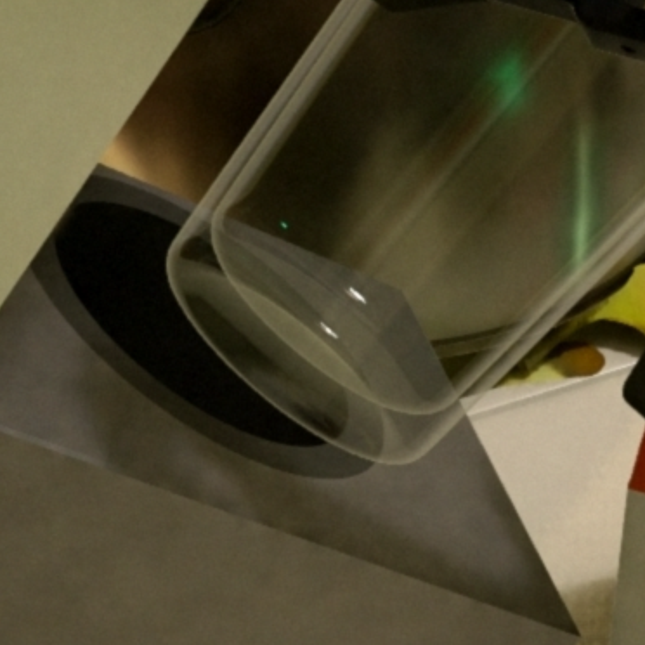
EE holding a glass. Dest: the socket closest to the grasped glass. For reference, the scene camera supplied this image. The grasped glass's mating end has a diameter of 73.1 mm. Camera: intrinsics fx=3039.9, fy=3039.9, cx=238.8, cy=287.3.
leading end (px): (288, 361)
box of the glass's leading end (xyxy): [163, 256, 411, 469]
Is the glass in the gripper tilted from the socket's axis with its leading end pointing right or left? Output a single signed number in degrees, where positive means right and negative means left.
-1
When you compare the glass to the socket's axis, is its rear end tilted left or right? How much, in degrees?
1 degree right
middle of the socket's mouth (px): (203, 321)
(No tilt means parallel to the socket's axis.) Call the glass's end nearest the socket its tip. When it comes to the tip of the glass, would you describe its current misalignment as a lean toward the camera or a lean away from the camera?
Toward
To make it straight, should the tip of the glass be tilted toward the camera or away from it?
The tip should be tilted 6° away from the camera.
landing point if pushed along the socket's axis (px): (270, 383)
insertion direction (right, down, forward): [-0.57, 0.73, 0.39]
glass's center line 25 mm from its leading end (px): (362, 272)
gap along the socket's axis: 7 mm
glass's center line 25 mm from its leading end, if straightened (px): (357, 273)
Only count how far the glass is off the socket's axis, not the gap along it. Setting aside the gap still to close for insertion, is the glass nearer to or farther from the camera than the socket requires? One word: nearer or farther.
nearer
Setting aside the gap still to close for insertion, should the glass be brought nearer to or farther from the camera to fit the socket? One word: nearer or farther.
farther
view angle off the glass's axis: 73 degrees
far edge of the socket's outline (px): (247, 269)
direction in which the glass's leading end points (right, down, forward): [-0.61, 0.74, 0.28]
